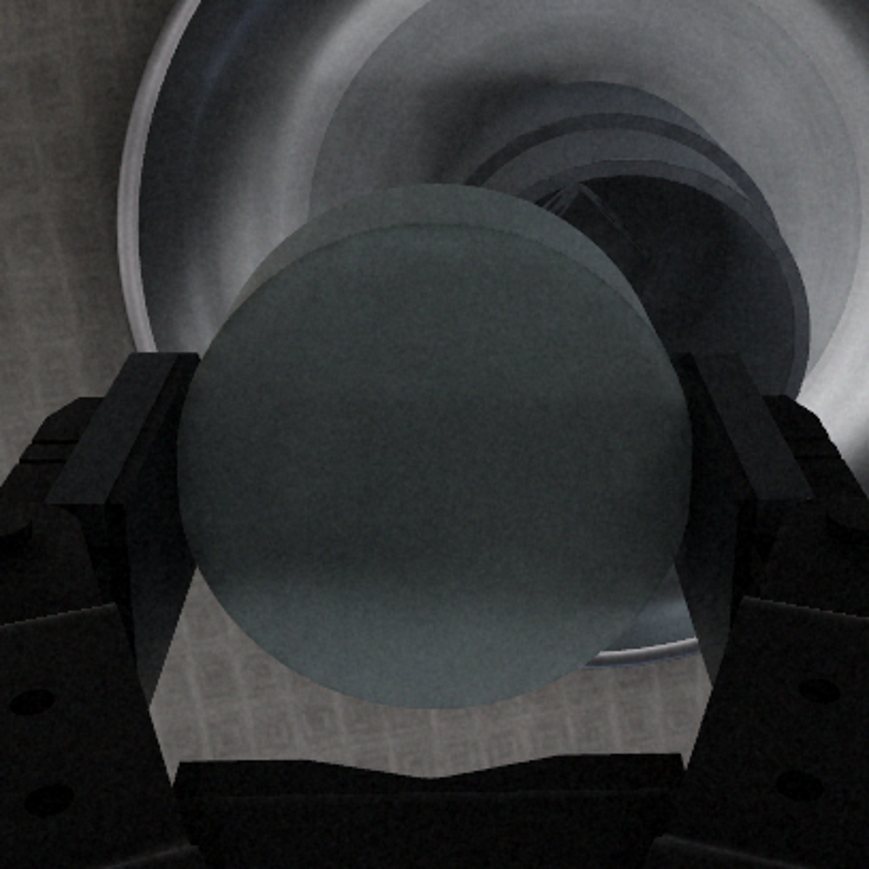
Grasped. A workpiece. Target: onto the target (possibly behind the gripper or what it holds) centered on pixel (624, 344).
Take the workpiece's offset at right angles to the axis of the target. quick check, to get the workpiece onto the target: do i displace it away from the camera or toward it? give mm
toward the camera, 1 mm

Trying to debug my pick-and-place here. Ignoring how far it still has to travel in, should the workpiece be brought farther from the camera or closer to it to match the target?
Closer

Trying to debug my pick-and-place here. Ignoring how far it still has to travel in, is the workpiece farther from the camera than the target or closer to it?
Farther

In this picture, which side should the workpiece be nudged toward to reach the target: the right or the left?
It should be nudged toward the right.

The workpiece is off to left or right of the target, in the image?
Left

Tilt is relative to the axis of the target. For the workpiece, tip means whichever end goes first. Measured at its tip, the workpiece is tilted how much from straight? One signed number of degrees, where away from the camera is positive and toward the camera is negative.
+2°
